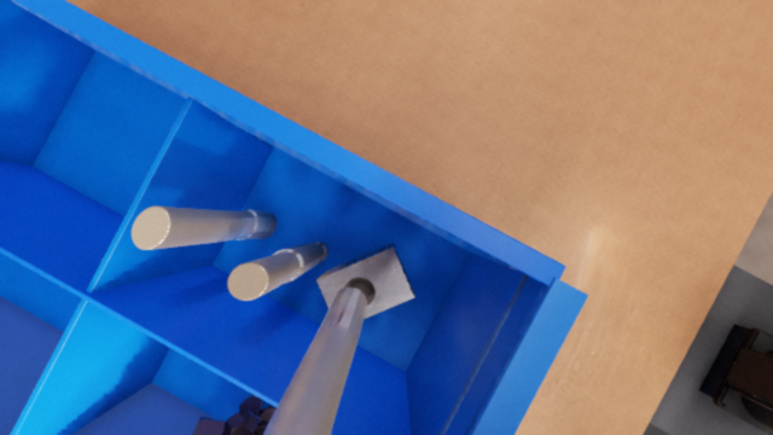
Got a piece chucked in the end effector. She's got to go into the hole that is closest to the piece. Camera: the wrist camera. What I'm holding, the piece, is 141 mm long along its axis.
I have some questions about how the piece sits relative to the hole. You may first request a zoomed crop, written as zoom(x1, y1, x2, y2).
zoom(280, 240, 420, 380)
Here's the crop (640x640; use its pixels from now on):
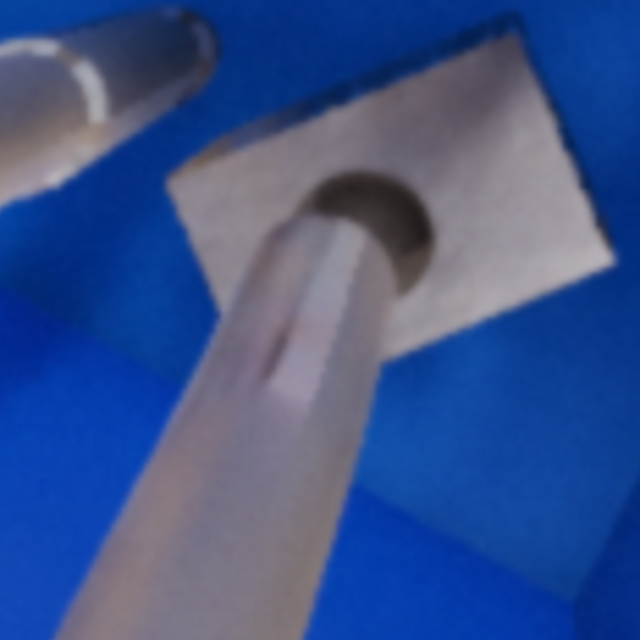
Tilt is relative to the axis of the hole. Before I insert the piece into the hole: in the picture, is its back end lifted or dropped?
Dropped
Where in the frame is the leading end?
(323, 276)
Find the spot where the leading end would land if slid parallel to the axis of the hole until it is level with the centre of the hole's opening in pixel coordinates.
(344, 237)
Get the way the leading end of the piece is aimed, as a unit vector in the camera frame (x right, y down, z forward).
[0.06, -0.18, 0.98]
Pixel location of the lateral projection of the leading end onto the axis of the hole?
(342, 279)
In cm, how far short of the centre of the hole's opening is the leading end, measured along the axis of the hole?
Can't tell exactly when looking along the axis: about 0.50 to 2.90 cm. A side view would help.
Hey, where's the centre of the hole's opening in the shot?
(361, 239)
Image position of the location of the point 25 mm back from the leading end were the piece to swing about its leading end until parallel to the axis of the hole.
(296, 328)
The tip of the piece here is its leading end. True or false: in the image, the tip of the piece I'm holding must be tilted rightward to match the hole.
False
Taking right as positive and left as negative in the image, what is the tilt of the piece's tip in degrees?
2.7°
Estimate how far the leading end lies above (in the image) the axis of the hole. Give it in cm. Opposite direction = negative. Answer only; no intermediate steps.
0.04
